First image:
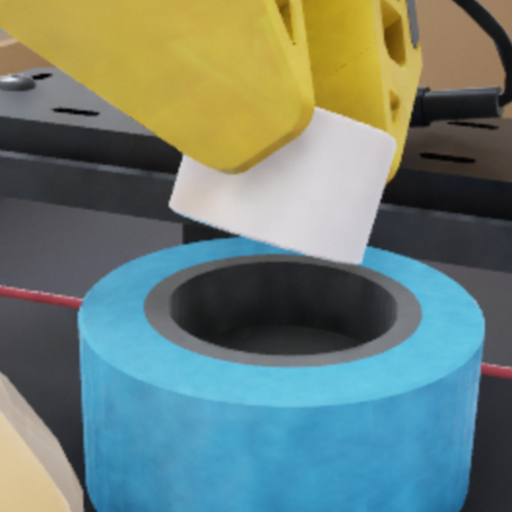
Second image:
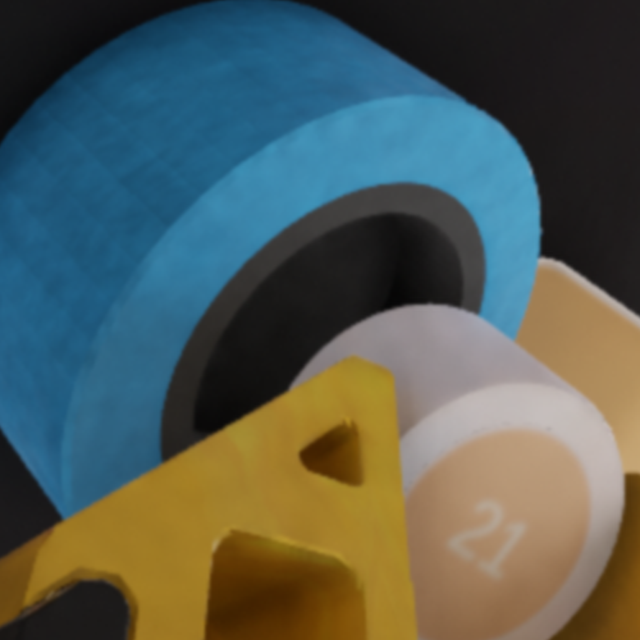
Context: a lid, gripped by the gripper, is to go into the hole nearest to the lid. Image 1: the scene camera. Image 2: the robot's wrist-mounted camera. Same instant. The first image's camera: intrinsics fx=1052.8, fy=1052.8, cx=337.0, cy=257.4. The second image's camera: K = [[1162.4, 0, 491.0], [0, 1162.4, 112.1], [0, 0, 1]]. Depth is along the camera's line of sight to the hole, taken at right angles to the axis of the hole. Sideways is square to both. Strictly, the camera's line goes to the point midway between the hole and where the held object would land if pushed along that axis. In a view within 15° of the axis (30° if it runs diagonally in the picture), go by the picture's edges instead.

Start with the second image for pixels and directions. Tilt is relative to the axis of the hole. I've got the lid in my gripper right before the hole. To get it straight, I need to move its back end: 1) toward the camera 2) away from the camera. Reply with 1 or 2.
2

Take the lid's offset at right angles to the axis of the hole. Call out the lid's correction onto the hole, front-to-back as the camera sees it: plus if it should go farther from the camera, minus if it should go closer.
-2.6 mm

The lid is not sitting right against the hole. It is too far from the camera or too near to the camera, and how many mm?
Too far from the camera, by 2.6 mm.

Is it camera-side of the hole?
No.

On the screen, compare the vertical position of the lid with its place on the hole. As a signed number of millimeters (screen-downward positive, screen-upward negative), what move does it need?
-1.6 mm

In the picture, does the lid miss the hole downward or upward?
It misses downward in the picture.
